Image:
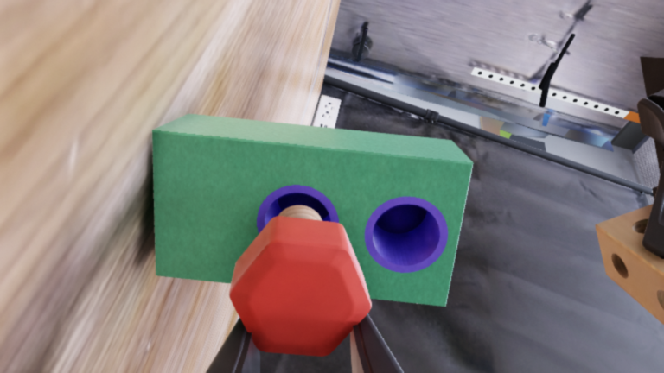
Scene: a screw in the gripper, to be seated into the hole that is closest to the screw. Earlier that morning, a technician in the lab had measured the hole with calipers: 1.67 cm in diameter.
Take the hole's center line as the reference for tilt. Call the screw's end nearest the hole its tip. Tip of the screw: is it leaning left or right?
Left.

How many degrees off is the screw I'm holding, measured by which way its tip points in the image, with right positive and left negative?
-7°

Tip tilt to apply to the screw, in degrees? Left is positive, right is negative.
-7°
